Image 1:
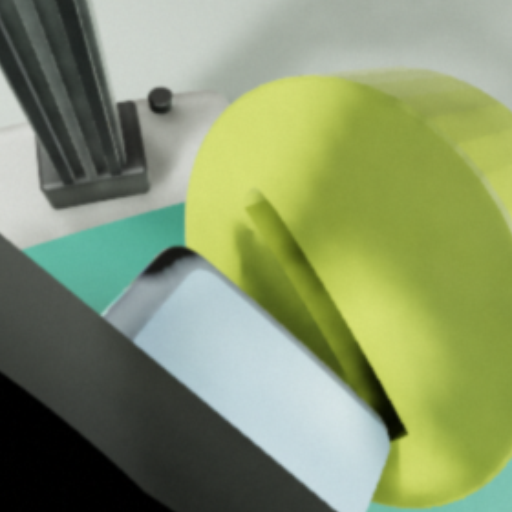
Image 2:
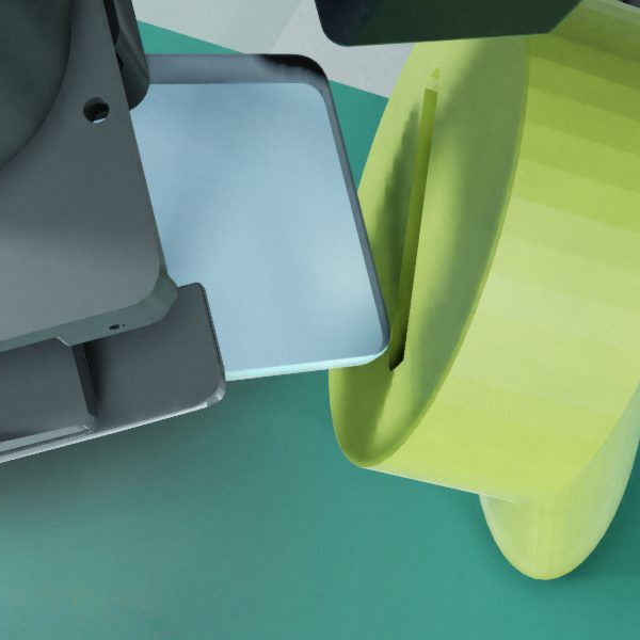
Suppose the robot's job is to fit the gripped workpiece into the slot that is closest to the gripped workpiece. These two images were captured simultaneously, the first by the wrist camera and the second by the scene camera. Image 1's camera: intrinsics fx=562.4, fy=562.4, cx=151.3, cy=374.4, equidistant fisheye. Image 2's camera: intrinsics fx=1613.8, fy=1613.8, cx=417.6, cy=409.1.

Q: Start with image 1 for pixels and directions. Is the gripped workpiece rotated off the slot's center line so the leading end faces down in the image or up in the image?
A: up
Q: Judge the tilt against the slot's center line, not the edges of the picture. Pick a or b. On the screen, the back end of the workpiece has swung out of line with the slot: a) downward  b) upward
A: a
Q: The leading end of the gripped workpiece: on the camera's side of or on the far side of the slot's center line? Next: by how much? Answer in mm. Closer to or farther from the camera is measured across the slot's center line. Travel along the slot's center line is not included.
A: 1.2 mm to the far side
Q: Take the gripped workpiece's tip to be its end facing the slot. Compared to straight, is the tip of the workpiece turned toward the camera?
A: No
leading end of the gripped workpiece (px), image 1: [287, 338]
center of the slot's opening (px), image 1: [324, 312]
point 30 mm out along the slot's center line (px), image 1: [243, 357]
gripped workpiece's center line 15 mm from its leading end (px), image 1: [264, 378]
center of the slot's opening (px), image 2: [415, 214]
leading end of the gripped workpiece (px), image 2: [355, 205]
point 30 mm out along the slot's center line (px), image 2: [297, 181]
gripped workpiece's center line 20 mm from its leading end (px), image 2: [281, 209]
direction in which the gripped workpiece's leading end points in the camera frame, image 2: [0.84, -0.12, 0.53]
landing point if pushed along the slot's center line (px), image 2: [412, 221]
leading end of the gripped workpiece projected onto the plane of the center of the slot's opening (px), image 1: [324, 318]
